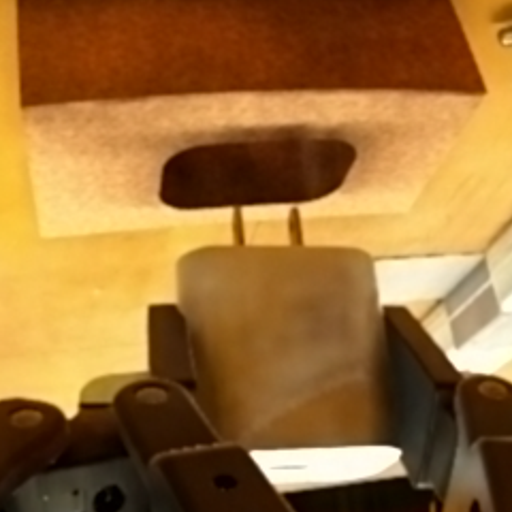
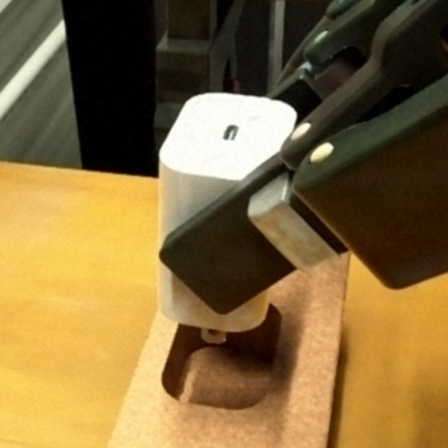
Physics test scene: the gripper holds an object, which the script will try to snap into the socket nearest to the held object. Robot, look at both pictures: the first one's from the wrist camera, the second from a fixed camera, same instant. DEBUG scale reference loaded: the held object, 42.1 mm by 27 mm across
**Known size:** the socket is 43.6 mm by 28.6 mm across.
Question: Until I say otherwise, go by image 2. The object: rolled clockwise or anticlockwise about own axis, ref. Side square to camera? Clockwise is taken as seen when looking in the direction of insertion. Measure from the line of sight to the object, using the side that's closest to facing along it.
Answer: clockwise
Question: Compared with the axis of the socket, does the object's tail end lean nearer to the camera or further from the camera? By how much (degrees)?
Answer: 5° further
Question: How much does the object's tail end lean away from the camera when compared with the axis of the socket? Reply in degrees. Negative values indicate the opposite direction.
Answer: 5
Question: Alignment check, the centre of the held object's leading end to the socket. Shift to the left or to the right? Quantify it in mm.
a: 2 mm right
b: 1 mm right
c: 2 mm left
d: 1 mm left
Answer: a
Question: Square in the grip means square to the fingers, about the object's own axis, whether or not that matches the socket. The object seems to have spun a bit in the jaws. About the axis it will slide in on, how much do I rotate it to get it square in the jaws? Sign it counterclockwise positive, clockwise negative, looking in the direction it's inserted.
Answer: 2°
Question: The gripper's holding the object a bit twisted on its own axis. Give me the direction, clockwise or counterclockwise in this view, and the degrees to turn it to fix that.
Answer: Counterclockwise, 2°
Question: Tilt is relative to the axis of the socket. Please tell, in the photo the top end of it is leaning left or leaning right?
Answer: right
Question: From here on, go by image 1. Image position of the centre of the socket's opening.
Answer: (257, 176)
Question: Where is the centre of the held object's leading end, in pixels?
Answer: (264, 210)
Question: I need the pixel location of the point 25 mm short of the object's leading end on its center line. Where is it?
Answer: (275, 313)
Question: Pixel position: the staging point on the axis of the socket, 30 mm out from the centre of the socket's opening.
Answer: (281, 299)
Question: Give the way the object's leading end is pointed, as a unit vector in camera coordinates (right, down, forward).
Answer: [-0.04, -0.95, 0.31]
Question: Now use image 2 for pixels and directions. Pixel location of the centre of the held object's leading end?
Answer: (217, 326)
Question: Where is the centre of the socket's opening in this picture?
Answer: (223, 347)
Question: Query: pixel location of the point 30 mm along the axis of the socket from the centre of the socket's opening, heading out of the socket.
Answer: (223, 262)
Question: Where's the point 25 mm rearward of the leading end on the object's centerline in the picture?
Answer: (223, 249)
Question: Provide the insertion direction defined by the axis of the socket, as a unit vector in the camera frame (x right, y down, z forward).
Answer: [0.05, 0.76, 0.64]
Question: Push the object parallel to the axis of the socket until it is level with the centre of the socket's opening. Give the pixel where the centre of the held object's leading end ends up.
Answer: (217, 347)
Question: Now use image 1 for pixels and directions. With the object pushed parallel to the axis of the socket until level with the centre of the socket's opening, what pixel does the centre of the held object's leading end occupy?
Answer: (258, 179)
